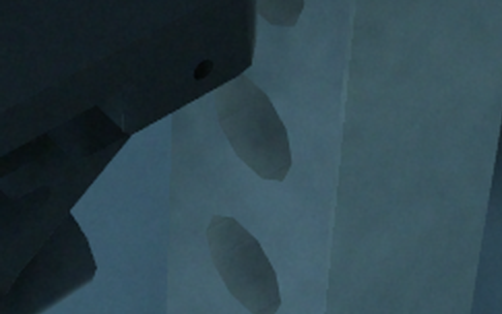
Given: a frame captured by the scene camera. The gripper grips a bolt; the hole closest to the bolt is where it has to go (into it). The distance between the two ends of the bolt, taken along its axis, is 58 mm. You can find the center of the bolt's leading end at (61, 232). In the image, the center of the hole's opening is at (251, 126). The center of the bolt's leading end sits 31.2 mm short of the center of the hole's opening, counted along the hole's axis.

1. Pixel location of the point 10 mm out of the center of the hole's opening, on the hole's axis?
(196, 156)
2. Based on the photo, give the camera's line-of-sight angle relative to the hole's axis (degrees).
62.4°
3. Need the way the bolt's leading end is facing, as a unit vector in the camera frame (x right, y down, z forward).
[0.73, -0.50, 0.47]
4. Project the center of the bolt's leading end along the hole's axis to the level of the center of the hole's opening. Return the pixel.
(239, 134)
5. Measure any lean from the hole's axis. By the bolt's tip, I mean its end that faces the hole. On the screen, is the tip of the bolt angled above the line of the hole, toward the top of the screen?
Yes
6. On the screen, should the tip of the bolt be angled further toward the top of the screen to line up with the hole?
No
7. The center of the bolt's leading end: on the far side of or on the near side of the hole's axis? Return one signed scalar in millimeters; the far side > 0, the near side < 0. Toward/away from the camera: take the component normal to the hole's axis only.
4.7
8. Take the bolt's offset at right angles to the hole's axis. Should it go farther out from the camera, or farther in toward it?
Farther in toward the camera, 4.7 mm.
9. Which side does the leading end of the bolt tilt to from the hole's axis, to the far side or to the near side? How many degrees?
Near side, 3.6°
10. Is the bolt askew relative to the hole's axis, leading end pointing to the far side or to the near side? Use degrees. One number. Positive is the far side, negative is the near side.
-3.6
